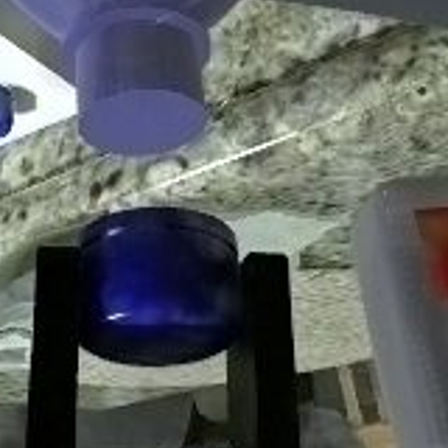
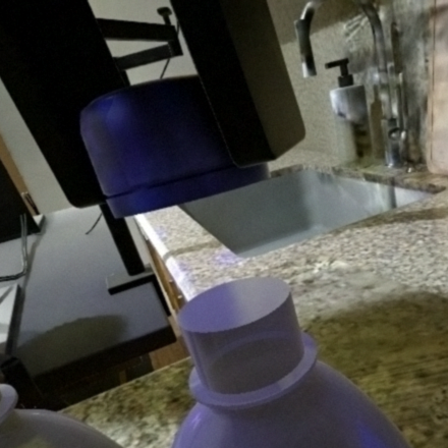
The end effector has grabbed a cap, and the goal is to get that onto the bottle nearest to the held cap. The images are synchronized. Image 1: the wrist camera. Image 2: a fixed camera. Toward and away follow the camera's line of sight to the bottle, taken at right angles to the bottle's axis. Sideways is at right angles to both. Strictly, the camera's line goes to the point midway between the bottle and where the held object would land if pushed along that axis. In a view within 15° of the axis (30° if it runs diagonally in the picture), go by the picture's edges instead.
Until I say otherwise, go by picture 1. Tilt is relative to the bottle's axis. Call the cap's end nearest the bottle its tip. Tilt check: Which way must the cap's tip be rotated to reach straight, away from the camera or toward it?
The tip must be rotated 6.7° toward the camera.
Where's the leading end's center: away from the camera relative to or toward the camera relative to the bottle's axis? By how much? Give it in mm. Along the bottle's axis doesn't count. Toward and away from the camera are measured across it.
away, 2 mm
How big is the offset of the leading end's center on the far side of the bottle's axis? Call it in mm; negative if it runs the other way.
2
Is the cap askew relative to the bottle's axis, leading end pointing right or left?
right
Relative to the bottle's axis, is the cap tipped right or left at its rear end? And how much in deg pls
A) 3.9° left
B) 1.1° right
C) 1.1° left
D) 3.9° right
A
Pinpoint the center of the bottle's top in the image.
(142, 125)
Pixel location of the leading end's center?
(155, 247)
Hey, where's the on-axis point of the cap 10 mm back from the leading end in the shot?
(156, 296)
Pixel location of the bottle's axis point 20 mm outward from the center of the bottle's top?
(151, 217)
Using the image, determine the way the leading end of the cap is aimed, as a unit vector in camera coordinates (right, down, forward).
[-0.03, -0.85, 0.52]
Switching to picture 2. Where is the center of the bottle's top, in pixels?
(233, 301)
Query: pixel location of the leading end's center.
(195, 196)
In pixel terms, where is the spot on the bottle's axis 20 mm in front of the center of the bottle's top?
(206, 217)
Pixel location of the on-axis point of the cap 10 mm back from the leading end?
(178, 144)
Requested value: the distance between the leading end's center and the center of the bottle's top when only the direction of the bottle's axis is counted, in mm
25 mm
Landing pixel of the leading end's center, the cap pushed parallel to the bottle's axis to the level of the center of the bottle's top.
(231, 306)
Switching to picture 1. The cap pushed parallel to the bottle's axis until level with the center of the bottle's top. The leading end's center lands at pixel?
(144, 131)
